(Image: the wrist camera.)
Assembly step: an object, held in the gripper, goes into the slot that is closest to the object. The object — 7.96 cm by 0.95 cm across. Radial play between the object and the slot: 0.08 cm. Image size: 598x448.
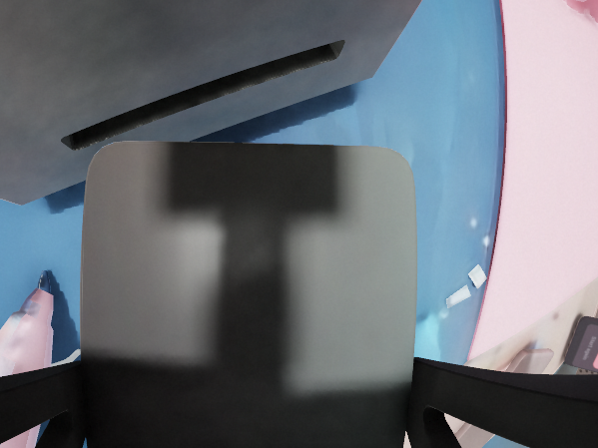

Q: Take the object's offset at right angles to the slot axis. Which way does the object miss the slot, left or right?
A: right
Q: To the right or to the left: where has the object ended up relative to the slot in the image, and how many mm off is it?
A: To the right, 5.6 mm
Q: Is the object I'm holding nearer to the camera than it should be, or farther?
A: It's nearer than it should be.
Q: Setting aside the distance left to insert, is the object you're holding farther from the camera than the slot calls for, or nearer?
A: Nearer
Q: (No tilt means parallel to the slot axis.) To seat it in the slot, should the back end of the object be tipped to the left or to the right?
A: right
